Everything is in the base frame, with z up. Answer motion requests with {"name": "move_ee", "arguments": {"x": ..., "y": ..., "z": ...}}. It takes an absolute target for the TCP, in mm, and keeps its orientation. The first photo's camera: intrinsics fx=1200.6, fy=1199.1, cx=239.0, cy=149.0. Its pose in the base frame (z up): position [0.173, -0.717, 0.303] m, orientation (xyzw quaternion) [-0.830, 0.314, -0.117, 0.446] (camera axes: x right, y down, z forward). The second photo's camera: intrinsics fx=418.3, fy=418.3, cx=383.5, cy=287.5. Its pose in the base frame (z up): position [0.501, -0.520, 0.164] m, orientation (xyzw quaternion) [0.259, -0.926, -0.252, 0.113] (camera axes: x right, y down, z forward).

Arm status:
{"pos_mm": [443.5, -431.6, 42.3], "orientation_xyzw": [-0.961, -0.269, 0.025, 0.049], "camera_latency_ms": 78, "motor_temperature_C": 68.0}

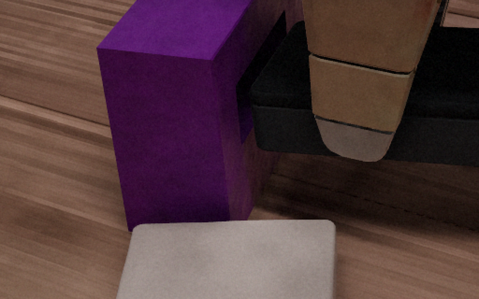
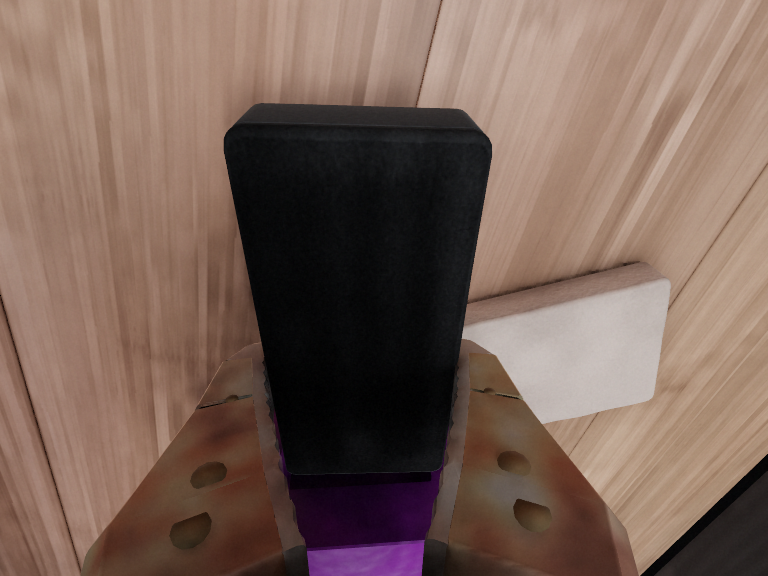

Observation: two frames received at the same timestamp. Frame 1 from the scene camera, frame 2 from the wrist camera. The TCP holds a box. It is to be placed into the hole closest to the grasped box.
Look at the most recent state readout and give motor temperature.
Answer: 68.0 C
